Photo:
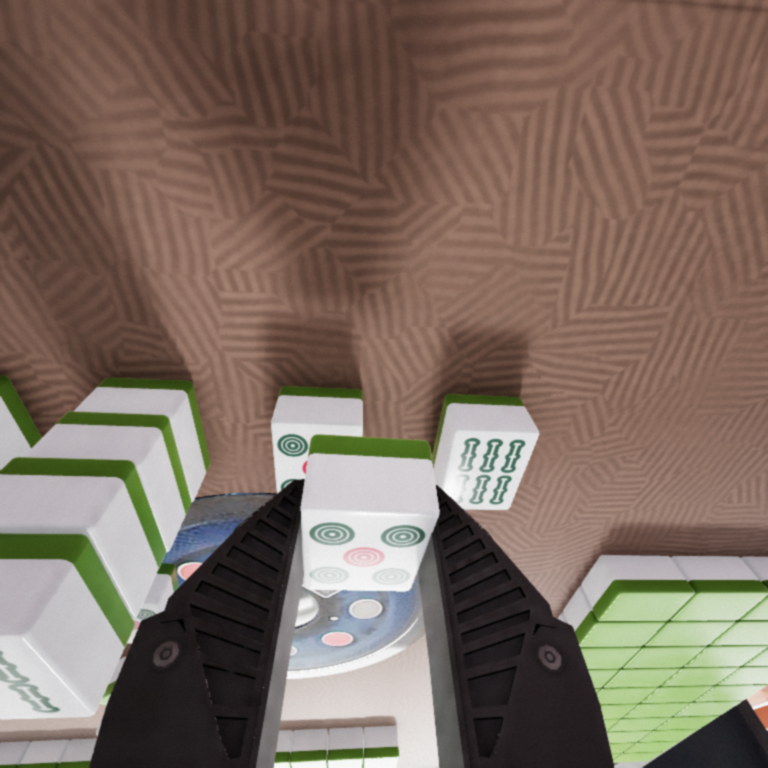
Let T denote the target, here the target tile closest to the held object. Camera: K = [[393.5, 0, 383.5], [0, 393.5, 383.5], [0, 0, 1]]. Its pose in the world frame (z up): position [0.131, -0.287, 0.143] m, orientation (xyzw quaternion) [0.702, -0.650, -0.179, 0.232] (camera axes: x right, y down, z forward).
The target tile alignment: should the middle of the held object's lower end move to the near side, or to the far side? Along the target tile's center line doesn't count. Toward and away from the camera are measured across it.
Far side

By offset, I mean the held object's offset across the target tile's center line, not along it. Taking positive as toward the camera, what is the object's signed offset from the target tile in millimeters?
+21 mm
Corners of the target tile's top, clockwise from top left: (269, 421), (363, 424), (356, 508), (277, 506)
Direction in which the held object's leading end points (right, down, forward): [-0.03, -0.66, 0.76]

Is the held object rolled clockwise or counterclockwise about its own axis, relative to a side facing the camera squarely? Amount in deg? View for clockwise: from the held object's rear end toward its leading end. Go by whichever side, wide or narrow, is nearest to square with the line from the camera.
Clockwise, 4°

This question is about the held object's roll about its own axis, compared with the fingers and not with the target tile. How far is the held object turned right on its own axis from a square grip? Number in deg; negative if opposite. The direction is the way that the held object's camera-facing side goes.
+2

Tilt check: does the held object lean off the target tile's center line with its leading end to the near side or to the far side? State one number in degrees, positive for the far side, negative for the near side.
-7

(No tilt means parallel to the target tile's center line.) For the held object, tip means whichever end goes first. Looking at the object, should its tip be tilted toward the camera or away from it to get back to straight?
away
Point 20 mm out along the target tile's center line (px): (312, 508)

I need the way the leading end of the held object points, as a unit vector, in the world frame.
[0.12, -0.01, -0.99]
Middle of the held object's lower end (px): (364, 484)
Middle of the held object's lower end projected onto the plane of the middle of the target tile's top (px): (364, 432)

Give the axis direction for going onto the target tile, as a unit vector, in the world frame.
[0.00, 0.00, -1.00]

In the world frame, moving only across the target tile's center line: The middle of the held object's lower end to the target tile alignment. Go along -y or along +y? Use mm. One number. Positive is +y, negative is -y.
+18

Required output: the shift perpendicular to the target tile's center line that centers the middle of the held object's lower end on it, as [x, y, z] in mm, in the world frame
[-20.9, 18.3, 0.0]
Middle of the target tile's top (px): (317, 468)
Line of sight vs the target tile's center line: 46°
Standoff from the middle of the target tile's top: 26 mm
